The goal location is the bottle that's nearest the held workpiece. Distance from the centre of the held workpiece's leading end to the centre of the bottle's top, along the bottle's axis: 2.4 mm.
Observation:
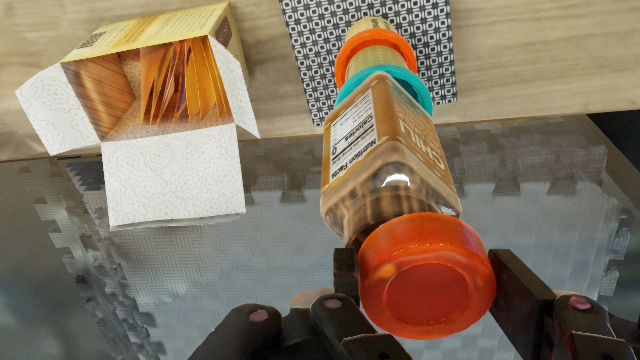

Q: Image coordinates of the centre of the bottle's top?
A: (396, 256)
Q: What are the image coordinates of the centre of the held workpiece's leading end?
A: (420, 263)
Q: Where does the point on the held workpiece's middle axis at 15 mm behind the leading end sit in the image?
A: (427, 295)
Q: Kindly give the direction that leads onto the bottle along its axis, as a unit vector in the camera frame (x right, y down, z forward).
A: [0.03, -0.56, 0.82]
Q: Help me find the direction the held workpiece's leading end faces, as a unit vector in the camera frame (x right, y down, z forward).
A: [0.01, -0.54, 0.84]
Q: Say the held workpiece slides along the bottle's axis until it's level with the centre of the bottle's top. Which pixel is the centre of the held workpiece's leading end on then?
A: (419, 258)
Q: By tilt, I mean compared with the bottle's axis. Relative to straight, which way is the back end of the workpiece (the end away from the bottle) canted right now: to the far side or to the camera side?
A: Camera side
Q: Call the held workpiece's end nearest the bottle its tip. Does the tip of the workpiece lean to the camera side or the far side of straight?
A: It leans to the far side, by 2°.
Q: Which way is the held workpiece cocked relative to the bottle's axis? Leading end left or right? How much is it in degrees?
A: Left, 2 degrees
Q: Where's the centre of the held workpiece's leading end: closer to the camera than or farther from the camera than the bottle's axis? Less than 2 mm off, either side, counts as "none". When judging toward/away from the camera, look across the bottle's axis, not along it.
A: Farther
